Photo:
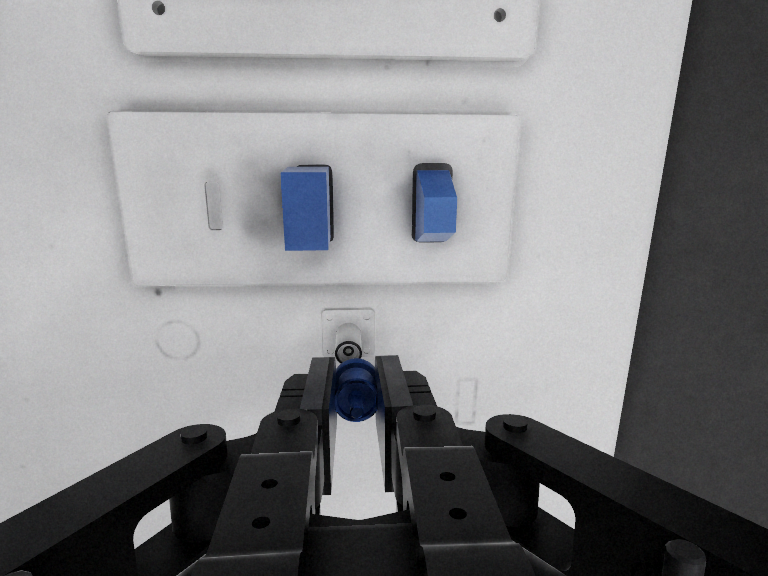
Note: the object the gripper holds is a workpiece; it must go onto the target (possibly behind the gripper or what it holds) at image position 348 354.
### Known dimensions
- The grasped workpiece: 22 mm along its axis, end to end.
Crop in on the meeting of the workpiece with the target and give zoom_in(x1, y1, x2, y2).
zoom_in(280, 330, 400, 450)
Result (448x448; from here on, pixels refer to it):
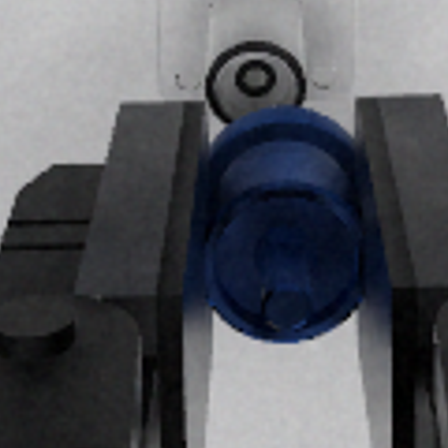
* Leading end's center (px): (283, 185)
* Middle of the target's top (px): (255, 90)
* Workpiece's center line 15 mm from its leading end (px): (284, 264)
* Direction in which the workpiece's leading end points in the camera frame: [-0.06, -0.22, 0.97]
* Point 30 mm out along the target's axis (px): (255, 280)
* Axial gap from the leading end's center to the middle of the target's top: 0.0034 m
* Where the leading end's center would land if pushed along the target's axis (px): (282, 166)
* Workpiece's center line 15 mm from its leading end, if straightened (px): (285, 281)

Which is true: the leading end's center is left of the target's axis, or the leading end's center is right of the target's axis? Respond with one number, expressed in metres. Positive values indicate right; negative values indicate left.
0.0022

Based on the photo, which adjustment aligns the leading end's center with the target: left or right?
Left

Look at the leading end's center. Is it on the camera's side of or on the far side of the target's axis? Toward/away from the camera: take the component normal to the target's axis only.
Far side

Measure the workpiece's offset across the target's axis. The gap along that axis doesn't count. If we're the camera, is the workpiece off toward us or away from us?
away from us

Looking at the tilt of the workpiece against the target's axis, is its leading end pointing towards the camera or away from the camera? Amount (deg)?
Away, 5 degrees
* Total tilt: 5 degrees
